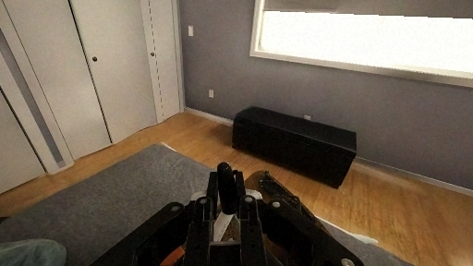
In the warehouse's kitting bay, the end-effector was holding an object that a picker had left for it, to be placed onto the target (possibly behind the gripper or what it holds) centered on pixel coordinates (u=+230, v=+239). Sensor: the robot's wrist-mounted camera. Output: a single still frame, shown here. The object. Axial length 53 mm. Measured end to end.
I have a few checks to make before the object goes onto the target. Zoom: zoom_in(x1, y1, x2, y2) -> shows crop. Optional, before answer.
zoom_in(190, 160, 290, 260)
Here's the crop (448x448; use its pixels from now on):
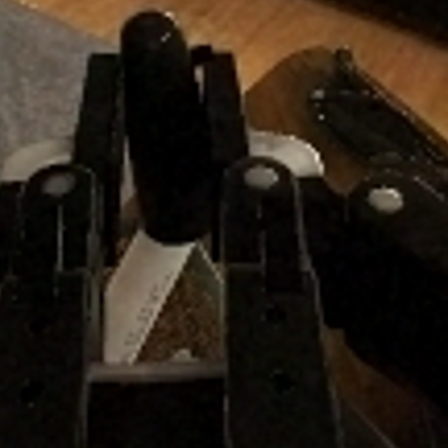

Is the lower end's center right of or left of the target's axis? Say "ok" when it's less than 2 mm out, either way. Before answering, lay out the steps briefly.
Lower end at [180, 213], target at [182, 354]
Gap along the axis ≈ 40.1 mm
Pushed straight on, it lands at [178, 323]
Its miss has a component of 4.9 px left
Scale that way ≈ 4.11 px/mm
Offset = 4.9 / 4.11 = 1.2 mm
=> ok

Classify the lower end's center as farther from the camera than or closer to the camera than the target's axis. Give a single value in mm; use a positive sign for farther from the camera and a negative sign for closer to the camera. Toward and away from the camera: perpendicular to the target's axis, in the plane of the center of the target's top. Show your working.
Lower end at [180, 213], target at [182, 354]
Gap along the axis ≈ 40.1 mm
Pushed straight on, it lands at [178, 323]
Its miss has a component of 31.0 px farther from the camera
Scale that way ≈ 3.94 px/mm
Offset = 31.0 / 3.94 = 7.9 mm
=> 7.9

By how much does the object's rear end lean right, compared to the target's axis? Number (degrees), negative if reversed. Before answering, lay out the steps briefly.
Lower end at [180, 213]
50 mm back along its center line: [150, 28]
If it were straight, that would be at [183, 39]
The difference has a component of 34.2 px left
At about 5.06 px/mm, that's 34.2 / 5.06 = 6.8 mm
Its rear end leans asin(6.8 / 50) = 8° that way, so its lower end points right
=> -8

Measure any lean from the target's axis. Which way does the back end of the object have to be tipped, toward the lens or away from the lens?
Toward the lens

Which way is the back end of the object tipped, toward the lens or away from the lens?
Away from the lens

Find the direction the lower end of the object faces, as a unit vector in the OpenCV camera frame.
[0.11, 0.91, 0.40]
